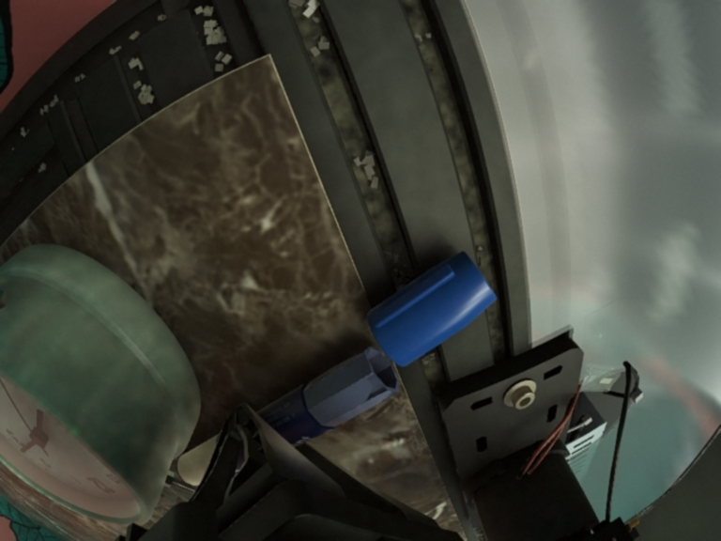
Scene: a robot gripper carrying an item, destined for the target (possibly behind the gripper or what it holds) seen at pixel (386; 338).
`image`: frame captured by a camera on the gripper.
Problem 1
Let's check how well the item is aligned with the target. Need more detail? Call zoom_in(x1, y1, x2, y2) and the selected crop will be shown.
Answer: zoom_in(250, 230, 500, 480)
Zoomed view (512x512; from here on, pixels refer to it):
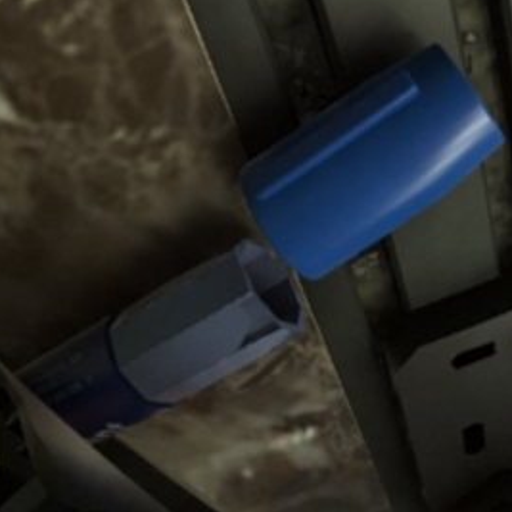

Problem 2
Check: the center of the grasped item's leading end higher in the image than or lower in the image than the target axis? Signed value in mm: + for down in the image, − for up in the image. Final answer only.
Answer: 7.3

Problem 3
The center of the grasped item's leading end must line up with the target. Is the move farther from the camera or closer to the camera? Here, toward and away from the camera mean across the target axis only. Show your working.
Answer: Leading end at (271, 283), target at (280, 223)
Gap along the axis ≈ 7.2 mm
Pushed straight in, it lands at (308, 260)
Its miss has a component of 3.8 px farther from the camera
Scale that way ≈ 1.83 px/mm
Offset = 3.8 / 1.83 = 2.1 mm
=> Closer

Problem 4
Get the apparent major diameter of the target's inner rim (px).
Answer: 123

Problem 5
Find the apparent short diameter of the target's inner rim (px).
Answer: 36

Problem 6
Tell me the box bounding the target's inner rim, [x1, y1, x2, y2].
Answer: [242, 171, 316, 275]

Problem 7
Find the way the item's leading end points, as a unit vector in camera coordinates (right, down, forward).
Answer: [0.77, -0.58, -0.26]

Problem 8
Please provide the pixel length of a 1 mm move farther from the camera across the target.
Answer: 1.9

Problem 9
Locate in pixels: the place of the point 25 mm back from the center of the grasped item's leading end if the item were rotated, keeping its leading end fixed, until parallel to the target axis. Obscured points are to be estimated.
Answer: (155, 352)
